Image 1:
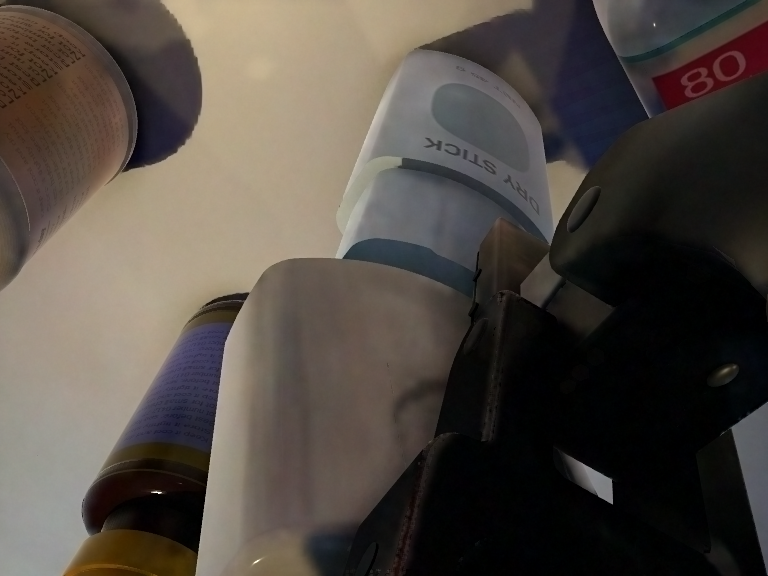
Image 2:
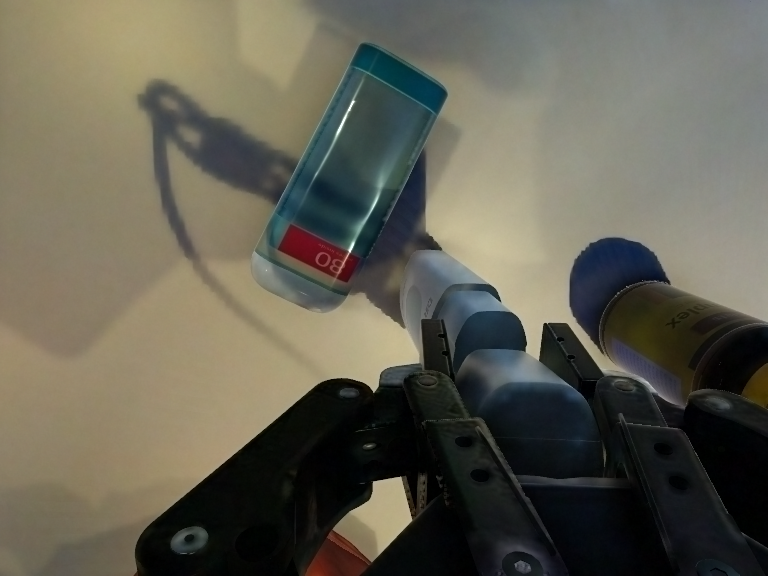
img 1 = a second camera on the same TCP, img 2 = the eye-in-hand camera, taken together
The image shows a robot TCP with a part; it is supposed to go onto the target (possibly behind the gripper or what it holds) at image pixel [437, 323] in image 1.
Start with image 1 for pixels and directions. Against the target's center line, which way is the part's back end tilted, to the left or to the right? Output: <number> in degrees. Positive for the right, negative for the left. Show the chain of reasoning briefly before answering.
Leading end at [386, 363]
10 mm back along its center line: [395, 409]
If it were straight, that would be at [377, 411]
The difference has a component of 17.6 px to the right
At about 7.54 px/mm, that's 17.6 / 7.54 = 2.3 mm
Its back end leans asin(2.3 / 10) = 13° that way, so its leading end points to the left
Final answer: 13
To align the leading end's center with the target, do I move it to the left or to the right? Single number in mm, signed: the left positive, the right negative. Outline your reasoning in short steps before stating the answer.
Leading end at [386, 363], target at [437, 323]
Gap along the axis ≈ 20.4 mm
Pushed straight on, it lands at [402, 285]
Its miss has a component of 40.3 px to the left
Scale that way ≈ 5.92 px/mm
Offset = 40.3 / 5.92 = 6.8 mm
Final answer: -6.8
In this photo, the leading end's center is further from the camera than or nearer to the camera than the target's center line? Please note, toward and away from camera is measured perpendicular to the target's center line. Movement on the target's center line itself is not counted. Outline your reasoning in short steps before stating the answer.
Image 1: leading end at [386, 363], target at [437, 323]
Image 2: leading end at [496, 425], target at [488, 369]
Let g be the gap along the axis, d the offset away from image 1's camera, and s the offset to the right in image 1
s ≈ -6.8 mm
In image 1 it looks 6.6 mm out along the axis: 0.6 g + 0.8 d + 0.04 s = 6.6
In image 2 it looks -8.4 mm across the axis (right is positive): 0.96 d + 0.29 s = -8.4
Solving: g = 20.4 mm, d = -6.7 mm
Final answer: Nearer
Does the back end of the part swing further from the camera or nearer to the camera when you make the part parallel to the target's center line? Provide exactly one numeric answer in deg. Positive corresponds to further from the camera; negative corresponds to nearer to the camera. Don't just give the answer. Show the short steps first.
If it were straight, the part would be seen about 41° from end-on
It's seen about 38° from end-on
Its back end leans 41 - 38 = 3° nearer to the camera, so its leading end points further from the camera
Final answer: 3
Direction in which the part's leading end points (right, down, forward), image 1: [-0.11, -0.52, 0.85]
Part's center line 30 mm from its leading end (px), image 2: [519, 463]
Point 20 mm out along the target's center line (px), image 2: [510, 396]
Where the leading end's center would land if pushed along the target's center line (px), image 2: [476, 395]
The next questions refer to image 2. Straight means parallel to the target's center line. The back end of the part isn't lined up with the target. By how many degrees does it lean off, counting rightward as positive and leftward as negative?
-8°
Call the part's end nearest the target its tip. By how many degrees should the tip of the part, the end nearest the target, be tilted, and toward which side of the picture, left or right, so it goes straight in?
8° to the left
